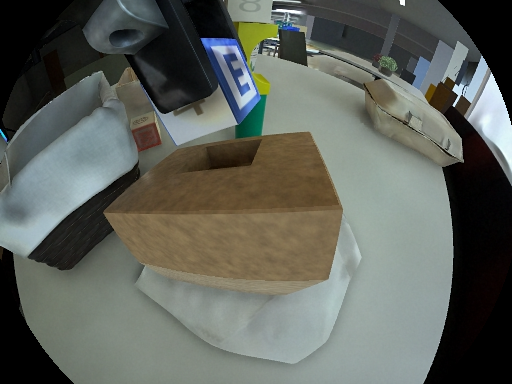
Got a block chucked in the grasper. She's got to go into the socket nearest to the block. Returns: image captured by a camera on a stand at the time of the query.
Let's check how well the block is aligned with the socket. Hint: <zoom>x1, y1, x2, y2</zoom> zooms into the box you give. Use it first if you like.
<zoom>150, 60, 310, 220</zoom>
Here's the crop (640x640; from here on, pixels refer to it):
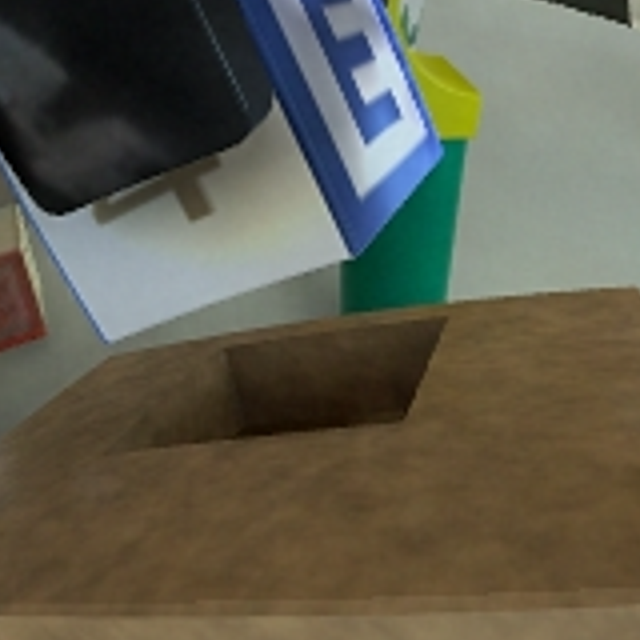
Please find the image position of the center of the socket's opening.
(290, 375)
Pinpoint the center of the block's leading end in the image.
(282, 239)
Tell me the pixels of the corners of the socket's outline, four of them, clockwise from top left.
(100, 455), (220, 347), (449, 316), (403, 422)
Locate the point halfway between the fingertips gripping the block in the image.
(249, 93)
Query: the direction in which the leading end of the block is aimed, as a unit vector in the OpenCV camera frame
[0.36, 0.72, 0.60]
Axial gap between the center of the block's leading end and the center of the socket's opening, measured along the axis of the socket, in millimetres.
15 mm
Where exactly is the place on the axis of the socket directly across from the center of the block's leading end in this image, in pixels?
(258, 245)
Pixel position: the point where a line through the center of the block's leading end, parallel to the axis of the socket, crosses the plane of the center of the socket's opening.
(312, 369)
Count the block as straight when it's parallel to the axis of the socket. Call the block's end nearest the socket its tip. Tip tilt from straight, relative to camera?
5° away from the camera.
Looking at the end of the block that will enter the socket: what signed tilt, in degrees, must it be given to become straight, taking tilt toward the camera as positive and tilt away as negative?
5°
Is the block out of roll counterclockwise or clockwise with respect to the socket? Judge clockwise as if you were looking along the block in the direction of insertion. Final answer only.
Clockwise
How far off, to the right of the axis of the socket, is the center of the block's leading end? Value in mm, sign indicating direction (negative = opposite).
3
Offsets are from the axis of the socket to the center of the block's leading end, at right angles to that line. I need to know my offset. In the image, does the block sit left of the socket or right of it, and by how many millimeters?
Right of it, 3 mm
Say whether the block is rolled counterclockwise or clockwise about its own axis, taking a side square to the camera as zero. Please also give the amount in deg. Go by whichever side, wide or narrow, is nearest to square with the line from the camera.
31 degrees clockwise
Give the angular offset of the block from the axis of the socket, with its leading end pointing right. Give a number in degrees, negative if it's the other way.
13
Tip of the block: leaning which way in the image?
Right
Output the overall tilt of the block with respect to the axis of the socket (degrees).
14
